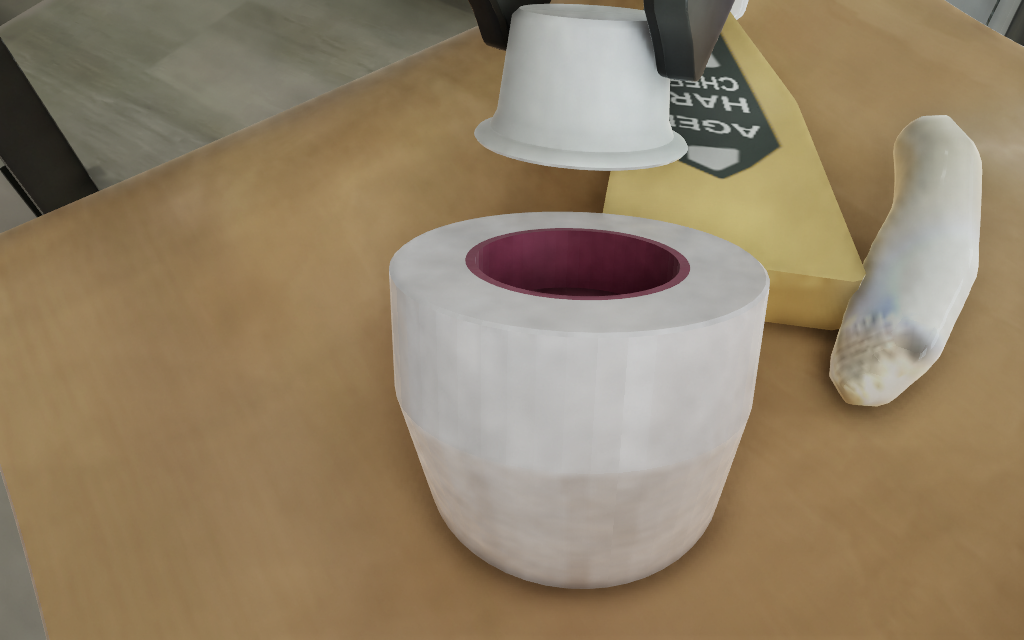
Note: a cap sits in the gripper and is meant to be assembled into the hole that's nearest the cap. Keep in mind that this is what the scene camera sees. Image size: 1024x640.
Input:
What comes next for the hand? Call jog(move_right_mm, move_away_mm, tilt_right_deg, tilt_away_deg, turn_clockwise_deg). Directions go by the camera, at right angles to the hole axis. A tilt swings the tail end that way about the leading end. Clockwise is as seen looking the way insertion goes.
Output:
jog(0.4, 1.7, -3, 4, 0)
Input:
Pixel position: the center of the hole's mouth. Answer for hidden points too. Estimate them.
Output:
(576, 259)
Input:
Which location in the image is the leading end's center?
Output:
(580, 141)
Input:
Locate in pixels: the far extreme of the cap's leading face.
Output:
(581, 117)
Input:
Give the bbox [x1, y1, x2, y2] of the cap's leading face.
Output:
[473, 116, 687, 171]
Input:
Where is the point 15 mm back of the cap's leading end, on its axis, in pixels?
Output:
(587, 56)
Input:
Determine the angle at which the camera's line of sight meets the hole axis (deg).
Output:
72
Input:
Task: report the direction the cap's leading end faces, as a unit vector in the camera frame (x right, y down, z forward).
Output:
[-0.05, 0.89, 0.45]
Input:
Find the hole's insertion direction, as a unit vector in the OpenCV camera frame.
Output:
[-0.01, 0.92, 0.39]
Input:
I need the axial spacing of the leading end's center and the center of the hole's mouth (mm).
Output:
23.4
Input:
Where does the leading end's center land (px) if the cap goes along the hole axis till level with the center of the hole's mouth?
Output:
(574, 262)
